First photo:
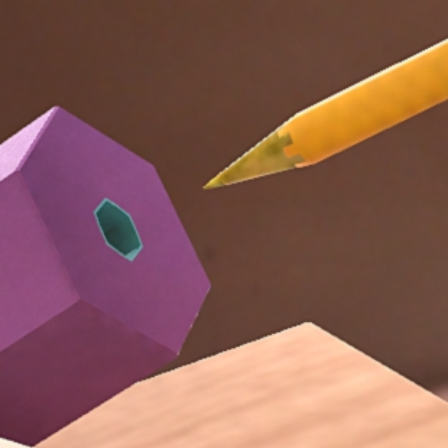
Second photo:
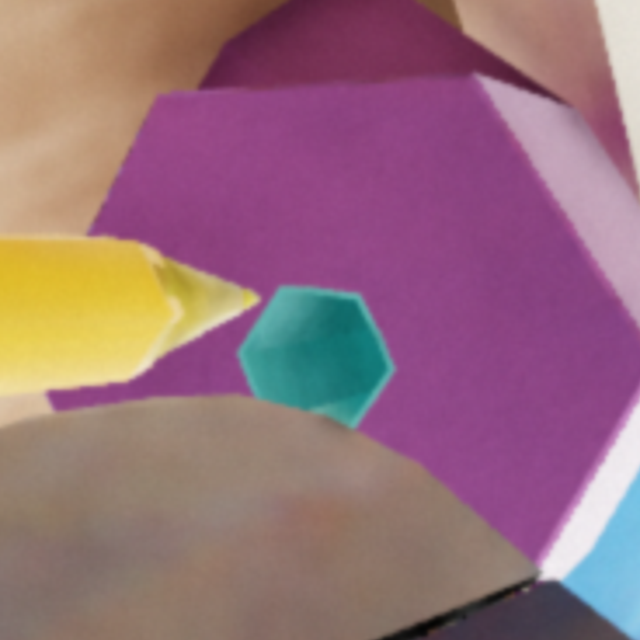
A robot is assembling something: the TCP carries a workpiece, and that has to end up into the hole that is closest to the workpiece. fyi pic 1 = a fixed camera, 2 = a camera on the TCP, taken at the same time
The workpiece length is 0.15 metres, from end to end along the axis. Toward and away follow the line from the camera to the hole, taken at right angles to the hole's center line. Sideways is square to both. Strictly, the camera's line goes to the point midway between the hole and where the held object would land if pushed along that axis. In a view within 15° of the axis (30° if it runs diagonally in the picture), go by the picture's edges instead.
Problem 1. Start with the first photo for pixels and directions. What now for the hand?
Swing the workpiece's rear end 7° up in the image and 6° towards the camera, pivoting on its leading end. Shift the workpiece 0.20 cm up in the image and 0.52 cm away from the camera. Then guide it straight in.
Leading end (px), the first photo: [203, 188]
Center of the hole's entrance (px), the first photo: [118, 229]
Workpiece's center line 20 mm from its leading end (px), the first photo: [312, 135]
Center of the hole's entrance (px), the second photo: [314, 360]
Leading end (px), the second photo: [256, 298]
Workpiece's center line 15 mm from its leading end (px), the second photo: [134, 305]
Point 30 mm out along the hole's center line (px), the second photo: [167, 394]
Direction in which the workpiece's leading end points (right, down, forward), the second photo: [0.60, 0.01, 0.80]
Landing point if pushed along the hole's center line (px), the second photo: [343, 288]
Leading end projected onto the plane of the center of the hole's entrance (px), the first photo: [112, 248]
